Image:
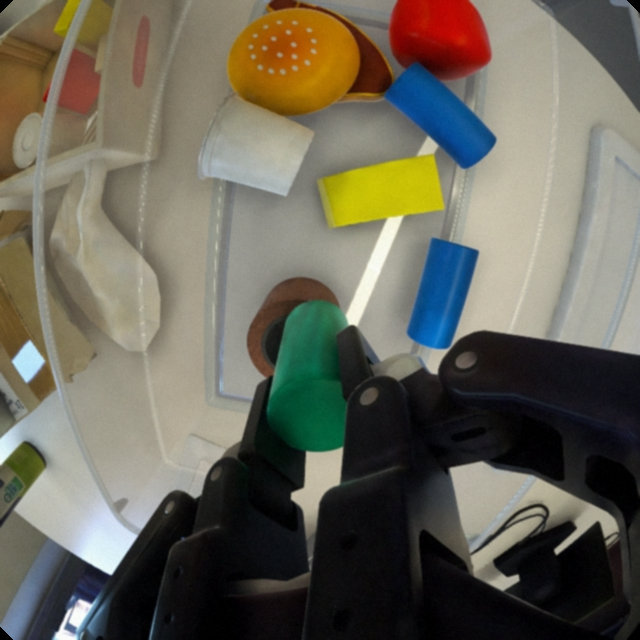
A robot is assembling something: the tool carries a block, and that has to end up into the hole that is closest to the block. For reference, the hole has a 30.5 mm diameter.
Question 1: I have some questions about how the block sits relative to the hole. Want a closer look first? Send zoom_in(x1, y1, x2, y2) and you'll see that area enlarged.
zoom_in(170, 250, 380, 460)
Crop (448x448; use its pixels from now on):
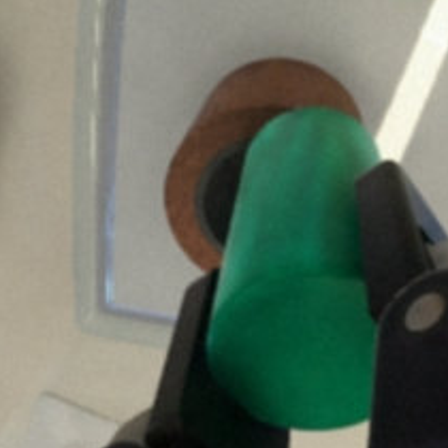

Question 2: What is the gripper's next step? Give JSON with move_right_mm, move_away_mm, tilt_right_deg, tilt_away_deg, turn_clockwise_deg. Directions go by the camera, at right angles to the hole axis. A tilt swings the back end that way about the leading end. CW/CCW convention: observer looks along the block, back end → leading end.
{"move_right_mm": -8.8, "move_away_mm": 13.0, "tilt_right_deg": -1, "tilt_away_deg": -1, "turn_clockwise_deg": 0}

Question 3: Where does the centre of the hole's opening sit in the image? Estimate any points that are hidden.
(268, 207)

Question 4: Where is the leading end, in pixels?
(313, 170)

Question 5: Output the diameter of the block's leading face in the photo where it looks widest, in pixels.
137 px

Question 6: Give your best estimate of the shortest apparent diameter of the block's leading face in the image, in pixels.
123 px

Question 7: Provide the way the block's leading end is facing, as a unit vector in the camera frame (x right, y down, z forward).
[-0.01, -0.37, 0.93]

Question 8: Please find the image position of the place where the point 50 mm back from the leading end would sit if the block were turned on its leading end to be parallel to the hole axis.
(309, 306)

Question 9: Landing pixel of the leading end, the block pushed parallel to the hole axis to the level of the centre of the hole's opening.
(313, 158)

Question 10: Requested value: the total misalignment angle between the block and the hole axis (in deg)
1°
